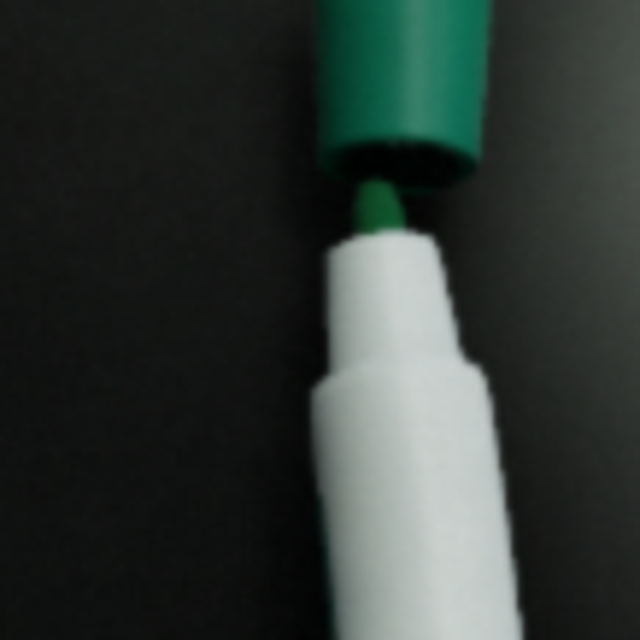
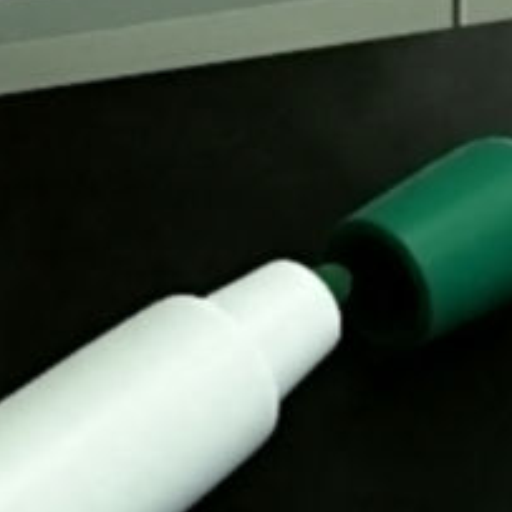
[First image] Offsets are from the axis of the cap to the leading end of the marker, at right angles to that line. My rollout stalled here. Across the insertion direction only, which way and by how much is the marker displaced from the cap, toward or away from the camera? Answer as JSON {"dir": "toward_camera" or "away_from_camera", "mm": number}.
{"dir": "toward_camera", "mm": 1.4}

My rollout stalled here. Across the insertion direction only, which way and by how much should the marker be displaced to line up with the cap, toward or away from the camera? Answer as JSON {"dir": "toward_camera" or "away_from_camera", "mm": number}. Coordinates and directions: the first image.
{"dir": "away_from_camera", "mm": 1.4}

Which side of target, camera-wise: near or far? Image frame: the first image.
Near.

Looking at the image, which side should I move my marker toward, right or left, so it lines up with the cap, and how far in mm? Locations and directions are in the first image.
Right, 2.4 mm

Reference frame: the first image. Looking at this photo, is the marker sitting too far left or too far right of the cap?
It's sitting too far left.

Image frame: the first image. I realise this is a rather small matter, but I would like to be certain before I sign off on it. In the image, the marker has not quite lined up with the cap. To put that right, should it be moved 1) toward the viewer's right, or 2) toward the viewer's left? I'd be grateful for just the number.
1

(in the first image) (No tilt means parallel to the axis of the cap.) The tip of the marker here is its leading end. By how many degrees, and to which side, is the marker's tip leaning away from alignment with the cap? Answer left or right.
9.2 degrees, left

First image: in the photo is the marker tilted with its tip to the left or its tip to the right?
left

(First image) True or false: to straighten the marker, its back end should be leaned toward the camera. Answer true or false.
false

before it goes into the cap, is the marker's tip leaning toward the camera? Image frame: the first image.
no
